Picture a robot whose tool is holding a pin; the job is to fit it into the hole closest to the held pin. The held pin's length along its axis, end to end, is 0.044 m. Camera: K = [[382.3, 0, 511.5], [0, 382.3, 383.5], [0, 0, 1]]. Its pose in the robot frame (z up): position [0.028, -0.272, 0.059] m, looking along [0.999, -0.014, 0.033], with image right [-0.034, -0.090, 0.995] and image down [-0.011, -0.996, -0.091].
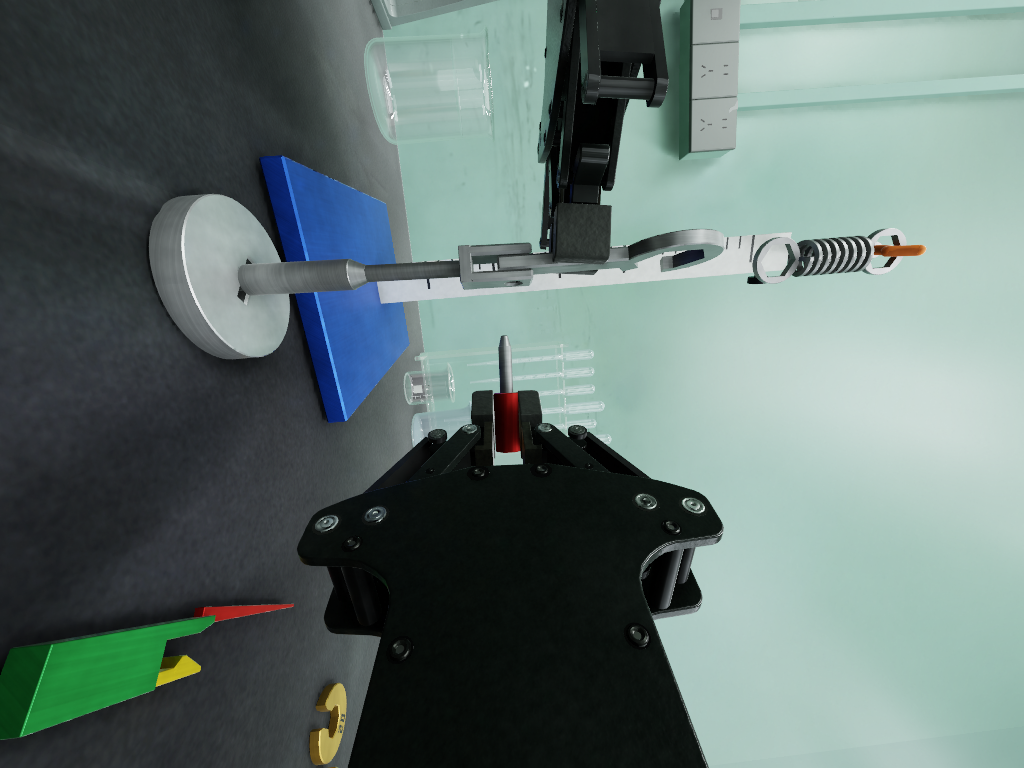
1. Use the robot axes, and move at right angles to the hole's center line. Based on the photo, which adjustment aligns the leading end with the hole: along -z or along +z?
+z
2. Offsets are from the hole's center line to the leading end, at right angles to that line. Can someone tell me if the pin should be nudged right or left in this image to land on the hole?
It should be nudged right.
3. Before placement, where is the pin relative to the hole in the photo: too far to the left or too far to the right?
It's too far to the left.
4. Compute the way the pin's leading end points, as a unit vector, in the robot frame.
[0.01, 1.00, 0.05]
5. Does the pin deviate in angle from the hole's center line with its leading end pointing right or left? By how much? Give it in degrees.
1° right
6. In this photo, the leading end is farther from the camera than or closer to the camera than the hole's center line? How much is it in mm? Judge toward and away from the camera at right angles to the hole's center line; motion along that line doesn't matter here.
4.1 mm farther
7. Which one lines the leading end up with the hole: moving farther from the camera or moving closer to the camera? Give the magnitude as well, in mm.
4.1 mm closer
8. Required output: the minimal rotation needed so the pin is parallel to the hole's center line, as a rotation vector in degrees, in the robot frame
[-1, 0, 1]
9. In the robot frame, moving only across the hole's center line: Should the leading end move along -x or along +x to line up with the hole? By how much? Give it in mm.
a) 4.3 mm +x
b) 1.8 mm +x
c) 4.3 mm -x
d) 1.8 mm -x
c
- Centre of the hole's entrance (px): (513, 283)
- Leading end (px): (504, 335)
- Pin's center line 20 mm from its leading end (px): (506, 388)
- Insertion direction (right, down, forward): [-0.06, -1.00, -0.01]
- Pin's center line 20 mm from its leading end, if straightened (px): (507, 388)
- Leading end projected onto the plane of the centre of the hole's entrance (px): (501, 286)
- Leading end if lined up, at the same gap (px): (516, 333)
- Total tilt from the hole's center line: 1°
